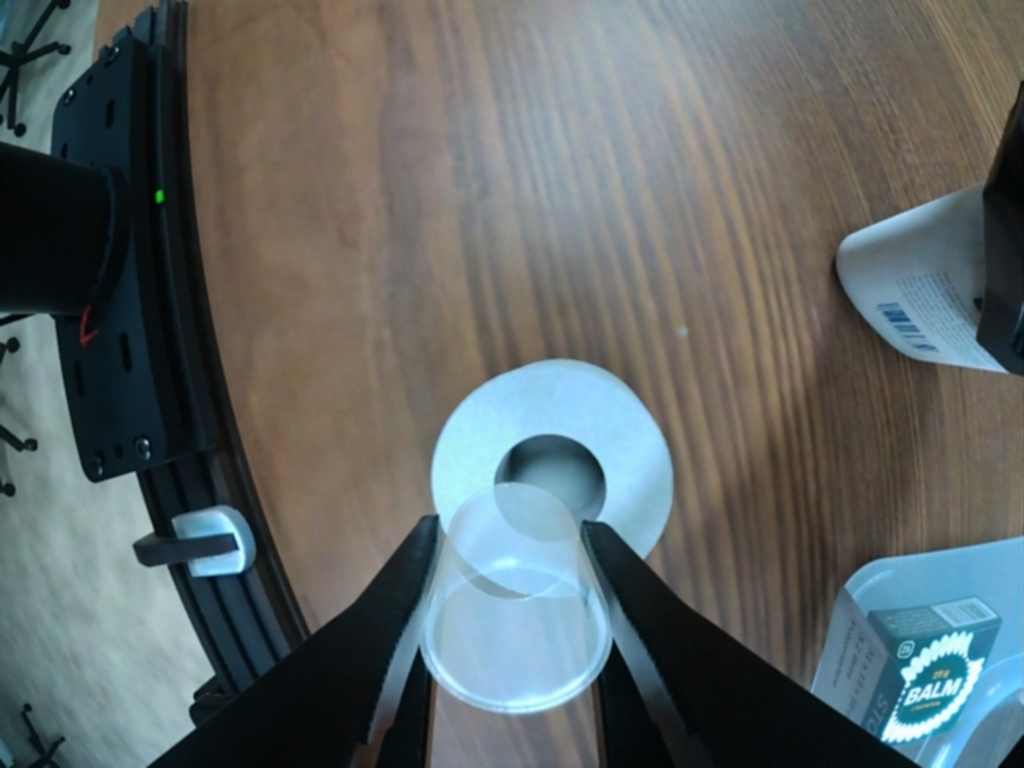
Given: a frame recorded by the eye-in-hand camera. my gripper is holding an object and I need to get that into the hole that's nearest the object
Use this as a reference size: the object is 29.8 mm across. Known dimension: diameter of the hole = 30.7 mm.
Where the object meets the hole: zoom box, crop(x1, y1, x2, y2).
crop(350, 350, 650, 650)
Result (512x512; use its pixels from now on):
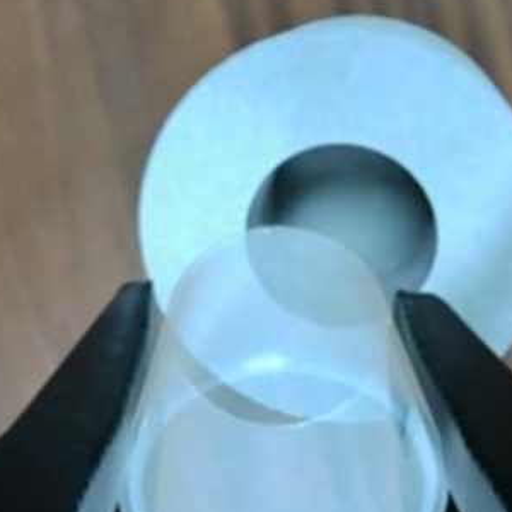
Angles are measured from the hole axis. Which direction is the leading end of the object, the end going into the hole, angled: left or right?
left
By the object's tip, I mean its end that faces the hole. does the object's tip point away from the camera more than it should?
yes
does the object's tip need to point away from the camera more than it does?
no
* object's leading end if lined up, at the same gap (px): (322, 293)
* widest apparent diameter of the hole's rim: 193 px
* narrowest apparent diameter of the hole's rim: 183 px
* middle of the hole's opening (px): (340, 238)
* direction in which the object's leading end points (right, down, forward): [-0.01, -0.07, 1.00]
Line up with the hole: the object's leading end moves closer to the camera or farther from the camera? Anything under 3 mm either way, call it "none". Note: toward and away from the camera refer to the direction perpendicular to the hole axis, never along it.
closer
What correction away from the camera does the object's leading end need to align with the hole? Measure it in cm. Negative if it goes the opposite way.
-0.74
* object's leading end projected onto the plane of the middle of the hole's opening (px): (303, 271)
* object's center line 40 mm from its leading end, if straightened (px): (207, 495)
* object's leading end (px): (277, 332)
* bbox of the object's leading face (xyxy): [166, 225, 388, 429]
